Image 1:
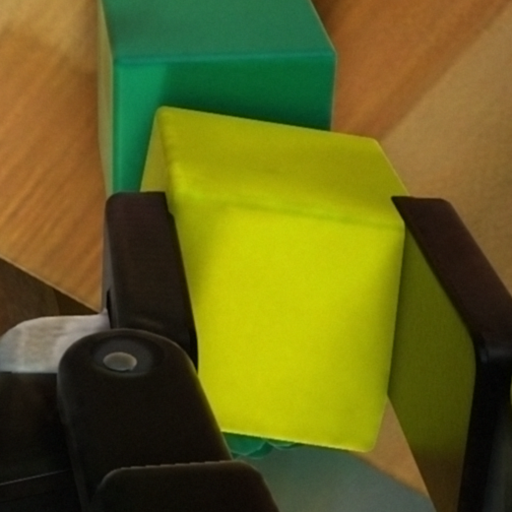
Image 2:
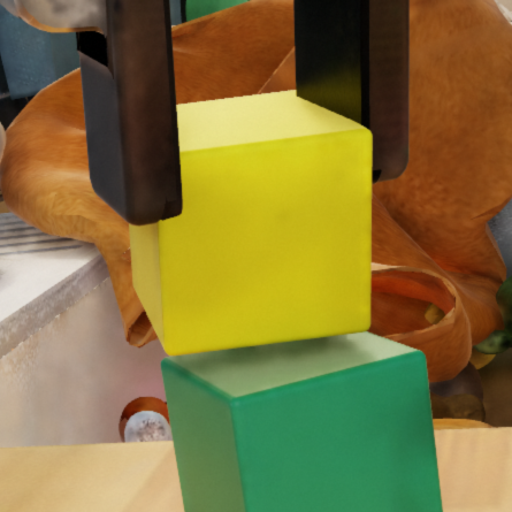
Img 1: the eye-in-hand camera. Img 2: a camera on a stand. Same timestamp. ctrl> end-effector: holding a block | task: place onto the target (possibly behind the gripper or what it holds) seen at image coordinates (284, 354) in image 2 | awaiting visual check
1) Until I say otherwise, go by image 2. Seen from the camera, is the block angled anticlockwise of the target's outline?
No
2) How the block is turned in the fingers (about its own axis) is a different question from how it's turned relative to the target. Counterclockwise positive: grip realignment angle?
+8°
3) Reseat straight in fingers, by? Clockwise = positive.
-8°
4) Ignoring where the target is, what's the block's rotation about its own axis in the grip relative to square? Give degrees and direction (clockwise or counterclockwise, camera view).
8° clockwise
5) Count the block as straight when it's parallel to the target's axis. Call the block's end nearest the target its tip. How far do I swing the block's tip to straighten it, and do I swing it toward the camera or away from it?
8°, toward the camera
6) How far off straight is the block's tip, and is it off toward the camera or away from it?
8°, away from the camera
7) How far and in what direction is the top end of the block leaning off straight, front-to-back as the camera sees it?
8° toward the camera
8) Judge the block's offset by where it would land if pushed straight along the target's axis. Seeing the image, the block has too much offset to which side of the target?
The left
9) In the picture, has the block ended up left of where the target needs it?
Yes
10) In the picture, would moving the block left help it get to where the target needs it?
No
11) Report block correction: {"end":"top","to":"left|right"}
{"end":"top","to":"left"}
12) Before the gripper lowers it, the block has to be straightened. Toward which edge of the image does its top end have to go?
Left
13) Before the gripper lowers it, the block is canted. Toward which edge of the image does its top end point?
Right
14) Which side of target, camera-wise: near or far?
Far.
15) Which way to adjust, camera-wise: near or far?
Near.
